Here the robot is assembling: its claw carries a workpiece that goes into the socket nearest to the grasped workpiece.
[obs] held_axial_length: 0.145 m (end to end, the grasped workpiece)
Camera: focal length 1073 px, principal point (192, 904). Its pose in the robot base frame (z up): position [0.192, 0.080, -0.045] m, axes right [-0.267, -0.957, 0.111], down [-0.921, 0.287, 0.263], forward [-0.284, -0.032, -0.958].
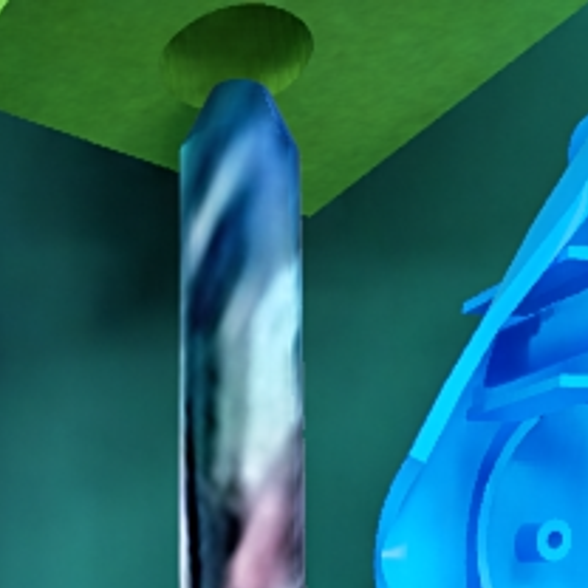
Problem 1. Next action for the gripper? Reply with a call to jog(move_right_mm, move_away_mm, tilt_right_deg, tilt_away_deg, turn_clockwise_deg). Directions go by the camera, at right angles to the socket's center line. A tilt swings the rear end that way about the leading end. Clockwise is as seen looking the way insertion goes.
jog(0.1, -1.9, 9, 0, 0)

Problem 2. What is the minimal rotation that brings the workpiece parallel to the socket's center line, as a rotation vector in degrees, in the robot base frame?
[2, 2, 8]

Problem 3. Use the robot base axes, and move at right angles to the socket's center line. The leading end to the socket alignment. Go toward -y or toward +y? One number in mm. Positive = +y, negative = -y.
0.3

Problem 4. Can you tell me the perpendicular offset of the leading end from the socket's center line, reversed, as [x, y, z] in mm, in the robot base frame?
[0.5, 0.3, 1.8]
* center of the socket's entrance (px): (235, 60)
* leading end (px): (240, 93)
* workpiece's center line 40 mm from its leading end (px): (242, 506)
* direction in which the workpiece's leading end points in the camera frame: [-0.01, -1.00, -0.08]
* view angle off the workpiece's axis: 58°
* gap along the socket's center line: 1.9 mm
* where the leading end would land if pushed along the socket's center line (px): (237, 73)
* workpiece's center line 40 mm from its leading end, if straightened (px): (301, 499)
